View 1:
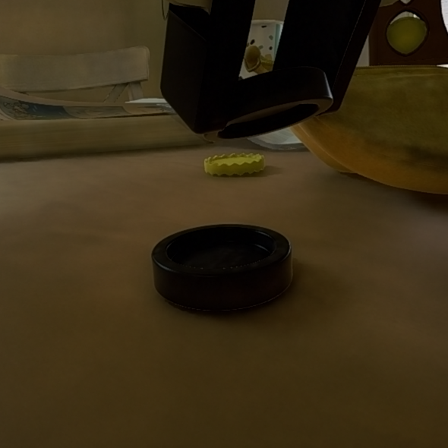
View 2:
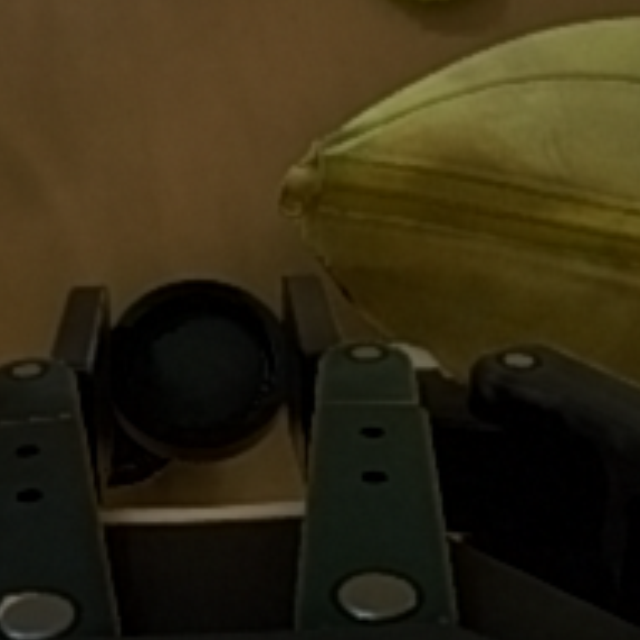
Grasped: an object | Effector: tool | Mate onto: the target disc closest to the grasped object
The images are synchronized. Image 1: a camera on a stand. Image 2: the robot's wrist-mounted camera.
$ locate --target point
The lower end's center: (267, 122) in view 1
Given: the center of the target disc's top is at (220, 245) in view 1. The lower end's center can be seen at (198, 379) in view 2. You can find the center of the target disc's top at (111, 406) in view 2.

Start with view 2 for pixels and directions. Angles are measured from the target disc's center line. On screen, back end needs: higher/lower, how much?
Lower, 20°

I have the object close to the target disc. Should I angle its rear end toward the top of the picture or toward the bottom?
Bottom

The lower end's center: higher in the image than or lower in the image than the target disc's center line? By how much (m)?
Higher, 0.003 m

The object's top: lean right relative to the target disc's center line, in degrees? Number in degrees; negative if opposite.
-1
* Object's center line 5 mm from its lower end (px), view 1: (262, 103)
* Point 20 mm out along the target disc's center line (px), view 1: (214, 158)
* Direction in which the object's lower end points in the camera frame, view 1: [0.24, 0.96, -0.15]
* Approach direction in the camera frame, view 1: [0.08, 0.99, 0.15]
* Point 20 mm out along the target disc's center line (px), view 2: (104, 396)
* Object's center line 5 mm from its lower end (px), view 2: (198, 365)
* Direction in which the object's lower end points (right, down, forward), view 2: [-0.02, 0.49, 0.87]
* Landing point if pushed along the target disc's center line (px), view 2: (194, 394)
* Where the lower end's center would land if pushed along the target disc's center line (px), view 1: (272, 227)
